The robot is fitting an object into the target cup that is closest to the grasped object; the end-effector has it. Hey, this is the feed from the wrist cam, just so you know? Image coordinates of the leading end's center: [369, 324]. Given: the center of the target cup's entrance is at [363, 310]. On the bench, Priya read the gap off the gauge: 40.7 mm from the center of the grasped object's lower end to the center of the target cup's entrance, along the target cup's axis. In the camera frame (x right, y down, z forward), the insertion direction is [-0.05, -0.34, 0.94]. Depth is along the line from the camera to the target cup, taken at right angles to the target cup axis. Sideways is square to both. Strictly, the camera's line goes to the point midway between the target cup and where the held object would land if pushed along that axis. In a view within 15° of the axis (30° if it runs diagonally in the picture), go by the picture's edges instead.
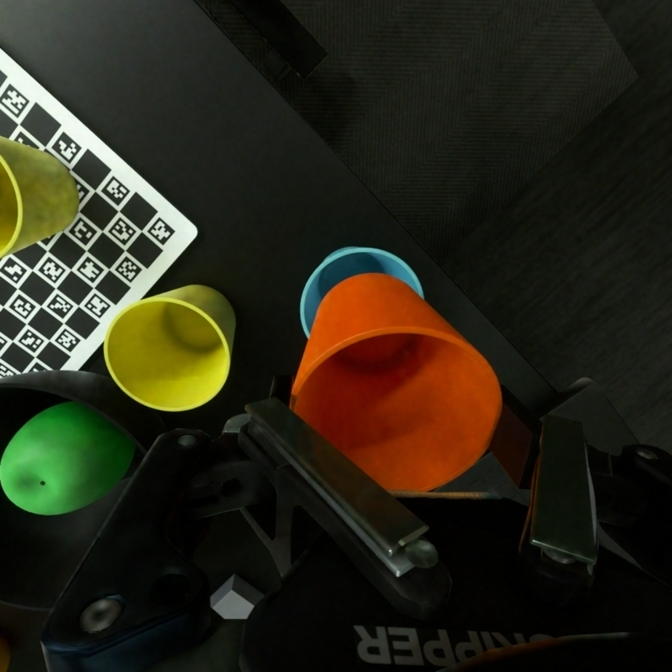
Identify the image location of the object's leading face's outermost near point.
[350, 276]
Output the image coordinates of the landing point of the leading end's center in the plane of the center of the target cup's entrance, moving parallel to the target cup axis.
[361, 303]
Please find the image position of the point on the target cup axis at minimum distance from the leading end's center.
[371, 332]
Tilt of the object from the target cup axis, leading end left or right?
right
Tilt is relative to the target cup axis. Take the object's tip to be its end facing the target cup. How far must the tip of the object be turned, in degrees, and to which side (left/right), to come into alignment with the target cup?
4 degrees, left
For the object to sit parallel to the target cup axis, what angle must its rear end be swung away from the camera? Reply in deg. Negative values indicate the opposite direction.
-8
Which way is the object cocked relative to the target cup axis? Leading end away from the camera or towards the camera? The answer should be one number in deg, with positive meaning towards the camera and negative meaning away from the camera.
8
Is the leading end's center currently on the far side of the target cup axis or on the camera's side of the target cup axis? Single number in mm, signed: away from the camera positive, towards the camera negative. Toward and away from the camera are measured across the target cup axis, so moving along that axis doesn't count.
-4.7
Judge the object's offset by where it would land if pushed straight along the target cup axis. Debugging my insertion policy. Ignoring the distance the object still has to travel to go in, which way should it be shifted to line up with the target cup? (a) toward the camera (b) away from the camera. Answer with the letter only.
b
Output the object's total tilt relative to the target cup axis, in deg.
8 deg
